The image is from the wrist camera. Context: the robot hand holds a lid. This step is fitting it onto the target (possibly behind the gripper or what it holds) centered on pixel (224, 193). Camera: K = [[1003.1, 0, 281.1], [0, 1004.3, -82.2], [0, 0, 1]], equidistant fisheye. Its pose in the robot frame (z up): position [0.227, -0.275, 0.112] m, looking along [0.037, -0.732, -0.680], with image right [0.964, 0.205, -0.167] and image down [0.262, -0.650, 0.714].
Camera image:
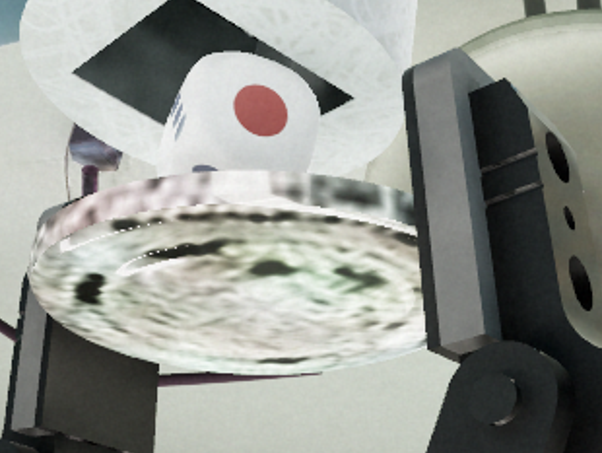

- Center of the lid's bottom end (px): [258, 280]
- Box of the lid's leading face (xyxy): [31, 171, 487, 353]
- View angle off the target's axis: 63 degrees
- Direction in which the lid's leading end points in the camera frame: [0.00, -0.72, 0.69]
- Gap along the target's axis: 9.0 mm
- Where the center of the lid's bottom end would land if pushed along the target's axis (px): [270, 221]
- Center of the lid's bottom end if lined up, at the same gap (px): [210, 254]
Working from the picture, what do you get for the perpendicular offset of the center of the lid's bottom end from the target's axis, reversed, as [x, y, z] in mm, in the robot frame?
[-7.3, 4.6, 0.0]
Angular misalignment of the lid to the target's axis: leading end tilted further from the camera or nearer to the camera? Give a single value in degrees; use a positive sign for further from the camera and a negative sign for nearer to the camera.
1
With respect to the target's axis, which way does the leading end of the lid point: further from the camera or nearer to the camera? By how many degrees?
Further, 1 degree
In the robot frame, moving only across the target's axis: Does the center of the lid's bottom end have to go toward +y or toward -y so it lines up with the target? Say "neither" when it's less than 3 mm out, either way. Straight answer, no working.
+y
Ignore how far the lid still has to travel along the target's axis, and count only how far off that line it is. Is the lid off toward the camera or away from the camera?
away from the camera
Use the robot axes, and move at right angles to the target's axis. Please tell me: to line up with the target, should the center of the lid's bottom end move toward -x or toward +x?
-x
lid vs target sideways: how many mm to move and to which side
6.8 mm, left
